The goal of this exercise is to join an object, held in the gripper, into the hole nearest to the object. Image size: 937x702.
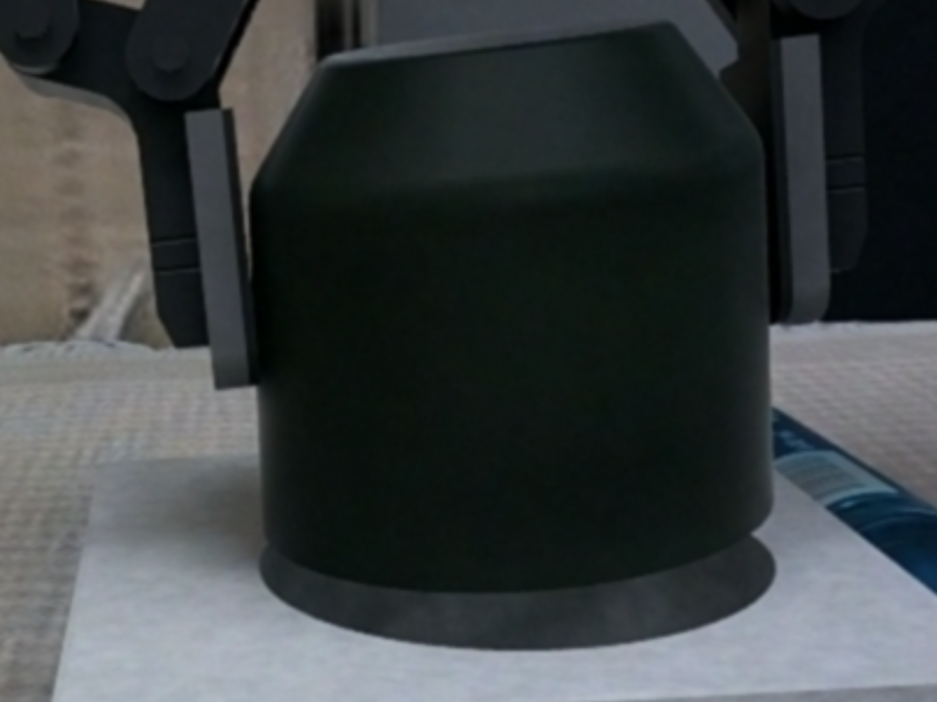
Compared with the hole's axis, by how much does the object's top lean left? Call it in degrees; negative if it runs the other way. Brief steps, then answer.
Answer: Bottom at (509, 502)
50 mm back along its center line: (497, 163)
If it were straight, that would be at (516, 161)
The difference has a component of 19.1 px left
At about 7.24 px/mm, that's 19.1 / 7.24 = 2.6 mm
Its top leans asin(2.6 / 50) = 3° that way, so its bottom points right
Final answer: 3
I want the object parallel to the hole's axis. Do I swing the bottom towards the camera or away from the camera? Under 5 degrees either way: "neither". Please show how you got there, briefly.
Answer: If it were straight, the object would be seen about 73° from end-on
It's seen about 72° from end-on
Its top leans 73 - 72 = 1° towards the camera, so its bottom points away from the camera
Final answer: neither
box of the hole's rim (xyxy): [259, 484, 774, 650]
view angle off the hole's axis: 71 degrees
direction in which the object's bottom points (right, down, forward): [0.11, 0.91, 0.39]
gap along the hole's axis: 8.1 mm
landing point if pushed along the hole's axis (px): (508, 552)
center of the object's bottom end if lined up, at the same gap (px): (510, 505)
